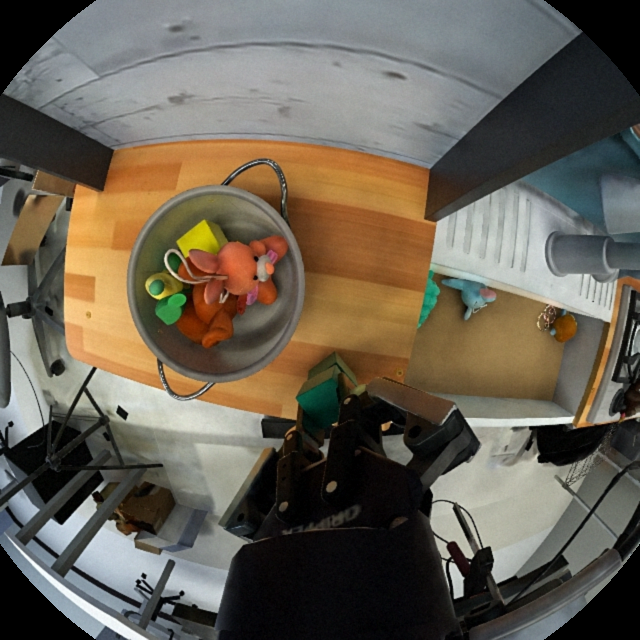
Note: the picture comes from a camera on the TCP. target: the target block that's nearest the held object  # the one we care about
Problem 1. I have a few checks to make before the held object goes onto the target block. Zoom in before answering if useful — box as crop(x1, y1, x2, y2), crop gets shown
crop(280, 330, 380, 430)
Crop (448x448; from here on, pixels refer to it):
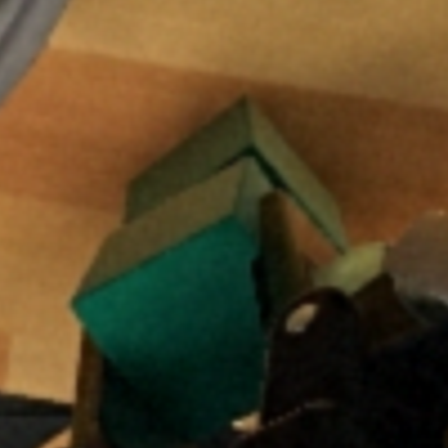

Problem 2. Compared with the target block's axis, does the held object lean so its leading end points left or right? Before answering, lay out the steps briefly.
Leading end at (223, 264)
20 mm back along its center line: (209, 314)
If it were straight, that would be at (226, 319)
The difference has a component of 16.9 px left
At about 6.53 px/mm, that's 16.9 / 6.53 = 2.6 mm
Its rear end leans asin(2.6 / 20) = 7° that way, so its leading end points right
Answer: Right

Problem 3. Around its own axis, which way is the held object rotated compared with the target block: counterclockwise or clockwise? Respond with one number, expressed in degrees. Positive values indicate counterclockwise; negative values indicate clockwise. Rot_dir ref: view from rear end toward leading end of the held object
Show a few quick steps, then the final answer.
Across its leading end, its midline runs from (177, 194) to (269, 332)
Matched to the target block, that would run from (170, 198) to (275, 328)
So it's rolled about 5° clockwise
Answer: -5

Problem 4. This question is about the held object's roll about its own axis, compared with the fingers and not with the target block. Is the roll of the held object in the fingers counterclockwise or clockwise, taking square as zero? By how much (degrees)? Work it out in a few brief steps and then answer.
Across its leading end, its midline runs from (177, 194) to (269, 332)
Square in the fingers, that would run from (169, 199) to (276, 328)
So it's rolled about 6° clockwise
Answer: 6° clockwise

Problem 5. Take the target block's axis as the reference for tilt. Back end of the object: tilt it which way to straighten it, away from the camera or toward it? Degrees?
Away from the camera, 3°

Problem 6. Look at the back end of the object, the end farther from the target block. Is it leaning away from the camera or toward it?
Toward it
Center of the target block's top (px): (237, 255)
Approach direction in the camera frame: [0.01, -0.18, 0.98]
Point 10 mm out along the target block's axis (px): (239, 280)
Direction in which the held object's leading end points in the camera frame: [0.14, -0.14, 0.98]
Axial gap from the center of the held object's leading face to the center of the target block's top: 3.9 mm
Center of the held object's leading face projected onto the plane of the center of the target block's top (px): (223, 255)
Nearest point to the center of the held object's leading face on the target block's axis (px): (238, 265)
